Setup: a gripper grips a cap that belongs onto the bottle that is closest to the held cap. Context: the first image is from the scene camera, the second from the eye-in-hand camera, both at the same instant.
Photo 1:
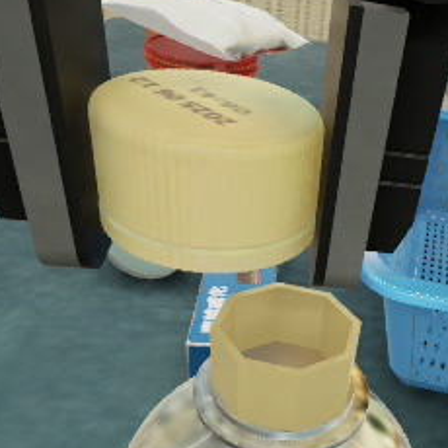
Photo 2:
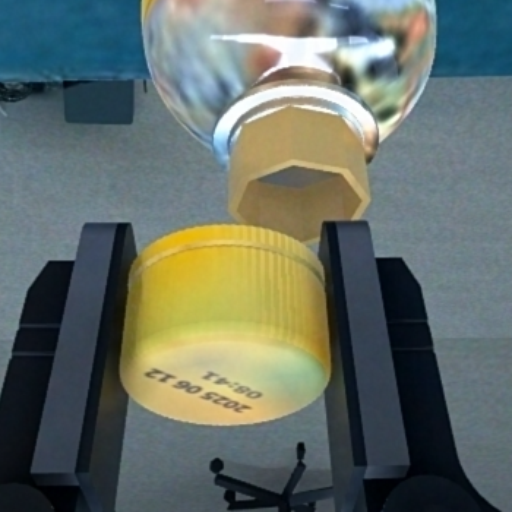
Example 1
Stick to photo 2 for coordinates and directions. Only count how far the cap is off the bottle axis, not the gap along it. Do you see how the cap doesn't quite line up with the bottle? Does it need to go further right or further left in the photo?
It needs to go further right.
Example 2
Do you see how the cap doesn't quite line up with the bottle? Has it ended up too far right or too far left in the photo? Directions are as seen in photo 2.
It's ended up too far left.
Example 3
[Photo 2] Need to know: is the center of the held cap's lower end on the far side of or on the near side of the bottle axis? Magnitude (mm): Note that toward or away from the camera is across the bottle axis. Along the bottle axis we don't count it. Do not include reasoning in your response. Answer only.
3.3 mm to the near side
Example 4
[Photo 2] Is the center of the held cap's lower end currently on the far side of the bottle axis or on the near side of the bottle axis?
near side
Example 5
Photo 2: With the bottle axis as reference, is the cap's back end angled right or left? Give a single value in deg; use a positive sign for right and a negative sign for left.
+1
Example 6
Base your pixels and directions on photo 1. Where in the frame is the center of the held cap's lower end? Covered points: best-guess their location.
(213, 218)
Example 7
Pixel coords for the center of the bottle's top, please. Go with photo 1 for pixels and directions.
(288, 324)
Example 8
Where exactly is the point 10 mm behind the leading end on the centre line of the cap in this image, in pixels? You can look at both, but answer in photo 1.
(212, 152)
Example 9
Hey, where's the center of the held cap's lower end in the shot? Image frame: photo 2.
(227, 281)
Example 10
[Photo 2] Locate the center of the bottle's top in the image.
(299, 205)
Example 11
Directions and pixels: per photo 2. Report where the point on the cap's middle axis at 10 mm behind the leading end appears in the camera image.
(226, 340)
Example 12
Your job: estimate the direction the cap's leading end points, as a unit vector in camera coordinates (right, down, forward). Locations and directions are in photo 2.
[-0.03, -0.69, 0.72]
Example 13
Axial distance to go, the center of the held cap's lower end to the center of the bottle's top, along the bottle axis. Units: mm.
17.0 mm
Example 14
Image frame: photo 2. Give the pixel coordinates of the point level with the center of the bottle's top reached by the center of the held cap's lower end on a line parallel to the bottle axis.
(230, 195)
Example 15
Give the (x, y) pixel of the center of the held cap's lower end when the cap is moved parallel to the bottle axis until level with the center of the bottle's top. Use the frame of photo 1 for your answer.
(215, 310)
